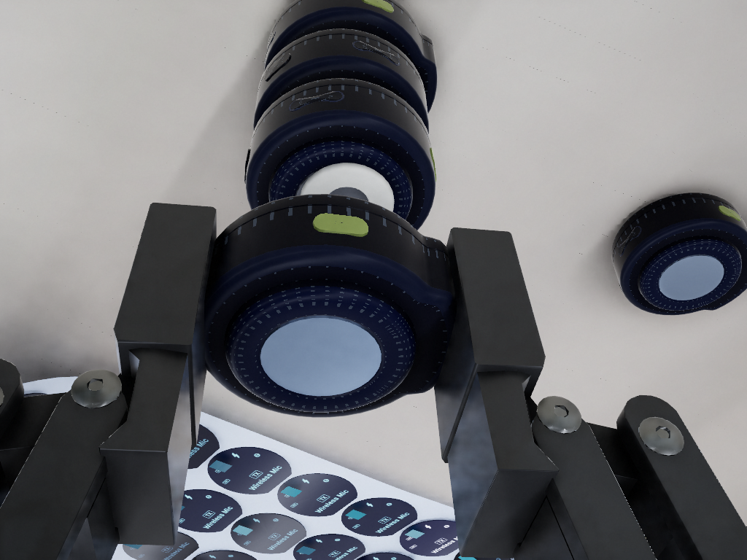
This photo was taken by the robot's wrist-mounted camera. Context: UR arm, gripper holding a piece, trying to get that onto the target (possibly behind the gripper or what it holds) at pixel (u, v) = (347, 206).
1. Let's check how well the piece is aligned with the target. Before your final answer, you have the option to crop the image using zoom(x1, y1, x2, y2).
zoom(170, 0, 600, 430)
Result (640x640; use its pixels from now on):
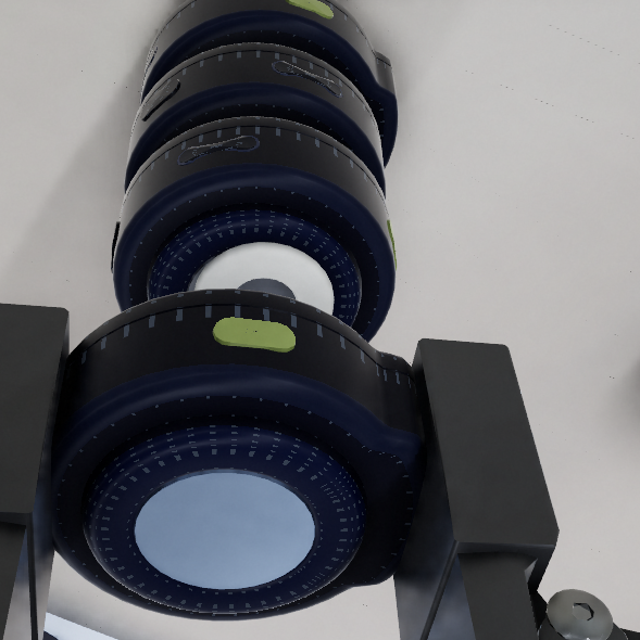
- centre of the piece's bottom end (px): (237, 423)
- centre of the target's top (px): (263, 306)
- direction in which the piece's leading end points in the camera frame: [-0.04, -0.70, 0.71]
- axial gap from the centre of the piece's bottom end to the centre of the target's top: 23 mm
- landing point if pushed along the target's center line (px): (241, 257)
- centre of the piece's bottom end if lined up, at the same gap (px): (263, 472)
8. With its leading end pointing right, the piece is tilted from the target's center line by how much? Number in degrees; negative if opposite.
-0.9
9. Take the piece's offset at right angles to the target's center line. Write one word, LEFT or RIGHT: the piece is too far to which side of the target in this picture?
LEFT
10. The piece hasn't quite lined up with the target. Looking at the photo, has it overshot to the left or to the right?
It has overshot to the left.
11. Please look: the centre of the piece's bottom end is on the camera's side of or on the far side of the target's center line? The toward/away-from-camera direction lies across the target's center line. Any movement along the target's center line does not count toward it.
camera's side
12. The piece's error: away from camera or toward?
Toward the camera.
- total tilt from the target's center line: 1.1 degrees
